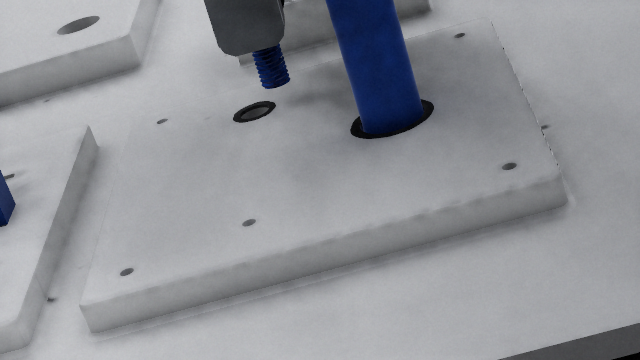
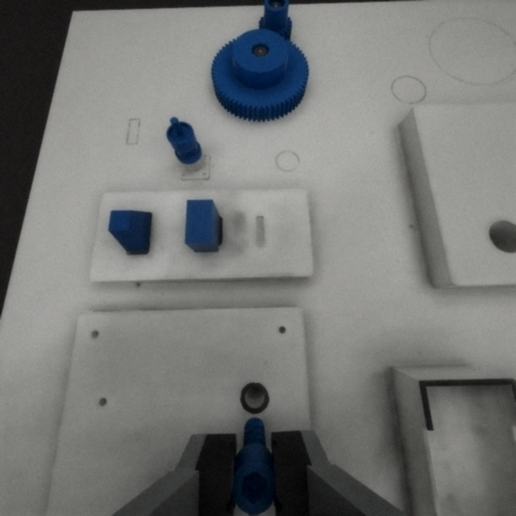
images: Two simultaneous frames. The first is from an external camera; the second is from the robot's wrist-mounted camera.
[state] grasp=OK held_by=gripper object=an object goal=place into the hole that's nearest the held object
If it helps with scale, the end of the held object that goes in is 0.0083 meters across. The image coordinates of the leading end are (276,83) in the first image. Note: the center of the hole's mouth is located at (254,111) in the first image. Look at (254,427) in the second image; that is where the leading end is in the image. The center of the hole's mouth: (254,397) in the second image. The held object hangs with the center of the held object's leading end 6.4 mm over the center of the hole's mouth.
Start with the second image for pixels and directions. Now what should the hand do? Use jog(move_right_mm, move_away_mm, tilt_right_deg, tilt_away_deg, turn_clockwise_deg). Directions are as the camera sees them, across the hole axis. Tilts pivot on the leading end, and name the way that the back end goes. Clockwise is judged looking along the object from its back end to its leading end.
jog(-0.6, -8.5, -1, 0, 0)

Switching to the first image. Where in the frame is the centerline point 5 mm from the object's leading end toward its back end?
(270,66)

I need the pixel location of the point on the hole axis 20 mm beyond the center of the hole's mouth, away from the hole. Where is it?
(232,47)

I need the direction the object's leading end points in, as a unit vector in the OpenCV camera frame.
[0.28, 0.88, 0.39]

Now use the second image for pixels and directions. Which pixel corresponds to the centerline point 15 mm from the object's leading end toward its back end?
(254,453)

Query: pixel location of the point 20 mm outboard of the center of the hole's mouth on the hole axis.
(253,422)

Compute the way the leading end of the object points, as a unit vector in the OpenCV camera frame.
[-0.01, 0.21, 0.98]

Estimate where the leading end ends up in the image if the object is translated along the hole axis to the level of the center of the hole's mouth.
(254,419)

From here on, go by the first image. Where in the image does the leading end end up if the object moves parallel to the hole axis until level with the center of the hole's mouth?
(283,103)
